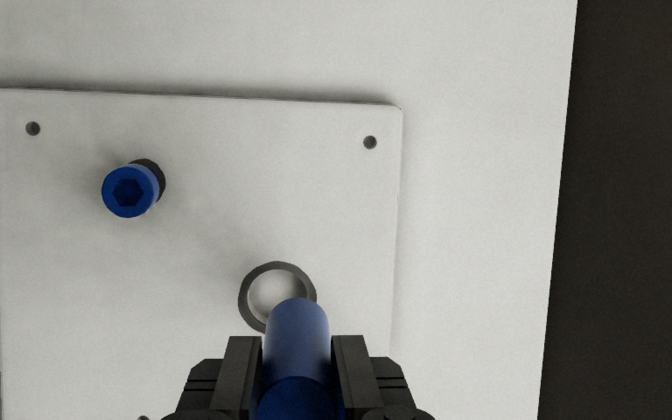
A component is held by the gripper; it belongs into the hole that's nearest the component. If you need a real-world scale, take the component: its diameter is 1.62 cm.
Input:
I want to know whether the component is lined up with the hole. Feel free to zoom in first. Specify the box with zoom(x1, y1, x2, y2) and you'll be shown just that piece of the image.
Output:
zoom(150, 160, 410, 420)
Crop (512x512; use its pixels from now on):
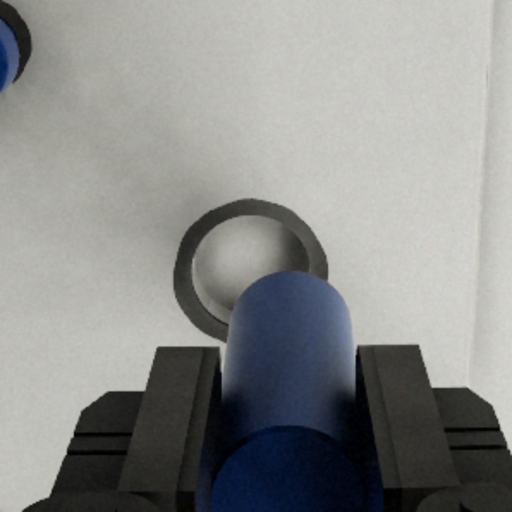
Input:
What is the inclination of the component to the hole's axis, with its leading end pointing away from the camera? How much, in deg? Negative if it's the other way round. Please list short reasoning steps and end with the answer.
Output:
Leading end at (290, 328)
30 mm back along its center line: (288, 423)
If it were straight, that would be at (291, 415)
The difference has a component of 7.9 px away from the camera
At about 8.49 px/mm, that's 7.9 / 8.49 = 0.9 mm
Its back end leans asin(0.9 / 30) = 2° that way, so its leading end points toward the camera
Answer: -2
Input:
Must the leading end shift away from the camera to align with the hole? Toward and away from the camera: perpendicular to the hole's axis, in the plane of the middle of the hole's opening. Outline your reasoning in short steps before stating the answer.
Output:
Leading end at (290, 328), hole at (251, 273)
Gap along the axis ≈ 16.2 mm
Pushed straight in, it lands at (290, 291)
Its miss has a component of 16.3 px away from the camera
Scale that way ≈ 6.73 px/mm
Offset = 16.3 / 6.73 = 2.4 mm
Answer: No
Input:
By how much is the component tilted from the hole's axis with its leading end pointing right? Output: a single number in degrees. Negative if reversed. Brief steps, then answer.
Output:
Leading end at (290, 328)
30 mm back along its center line: (288, 423)
If it were straight, that would be at (291, 415)
The difference has a component of 1.7 px left
At about 8.93 px/mm, that's 1.7 / 8.93 = 0.2 mm
Its back end leans asin(0.2 / 30) = 0° that way
Answer: 0
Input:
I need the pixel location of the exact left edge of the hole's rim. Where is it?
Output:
(190, 271)
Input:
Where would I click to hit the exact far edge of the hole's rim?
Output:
(248, 331)
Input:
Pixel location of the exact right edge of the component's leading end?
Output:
(351, 330)
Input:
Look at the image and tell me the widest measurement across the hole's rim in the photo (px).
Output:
120 px
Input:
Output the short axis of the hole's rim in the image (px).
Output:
114 px
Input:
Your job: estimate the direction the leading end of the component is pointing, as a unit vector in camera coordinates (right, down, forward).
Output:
[-0.04, -0.20, 0.98]
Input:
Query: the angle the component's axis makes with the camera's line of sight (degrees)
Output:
21 degrees
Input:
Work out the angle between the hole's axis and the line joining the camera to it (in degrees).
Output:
17 degrees
